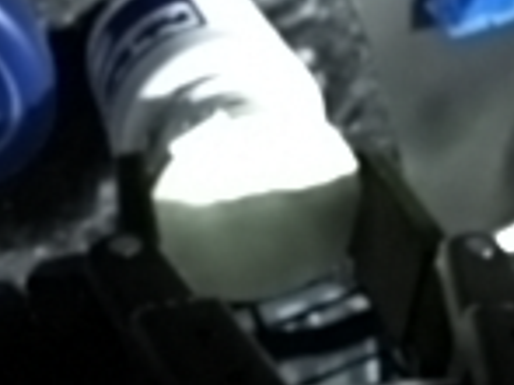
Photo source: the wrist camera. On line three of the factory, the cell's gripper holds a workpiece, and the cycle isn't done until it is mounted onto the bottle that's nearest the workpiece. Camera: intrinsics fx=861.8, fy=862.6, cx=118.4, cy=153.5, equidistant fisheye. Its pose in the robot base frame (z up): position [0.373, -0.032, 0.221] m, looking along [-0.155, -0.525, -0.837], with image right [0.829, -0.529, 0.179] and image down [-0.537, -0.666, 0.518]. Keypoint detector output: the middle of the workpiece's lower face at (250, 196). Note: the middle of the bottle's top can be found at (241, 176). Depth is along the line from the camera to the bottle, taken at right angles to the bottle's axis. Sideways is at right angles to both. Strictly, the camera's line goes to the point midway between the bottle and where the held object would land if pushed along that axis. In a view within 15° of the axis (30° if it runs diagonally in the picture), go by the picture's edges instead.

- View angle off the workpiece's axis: 35 degrees
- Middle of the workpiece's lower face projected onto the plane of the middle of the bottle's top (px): (239, 175)
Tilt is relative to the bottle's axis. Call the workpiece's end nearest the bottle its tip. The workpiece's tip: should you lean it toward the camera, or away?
toward
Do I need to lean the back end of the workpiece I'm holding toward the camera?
No.
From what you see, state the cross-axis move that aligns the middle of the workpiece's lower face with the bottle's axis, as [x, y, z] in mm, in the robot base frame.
[0.3, -0.5, 0.0]
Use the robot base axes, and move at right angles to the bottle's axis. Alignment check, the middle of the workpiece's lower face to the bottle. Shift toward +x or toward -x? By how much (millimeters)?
0 mm
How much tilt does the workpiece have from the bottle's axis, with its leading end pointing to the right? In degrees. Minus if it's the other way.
+6
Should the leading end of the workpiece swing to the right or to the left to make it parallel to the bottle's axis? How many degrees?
Left, 6 degrees
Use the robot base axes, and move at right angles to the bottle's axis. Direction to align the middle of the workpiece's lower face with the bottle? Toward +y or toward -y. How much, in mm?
0 mm
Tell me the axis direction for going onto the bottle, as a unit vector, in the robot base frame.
[0.00, 0.00, -1.00]
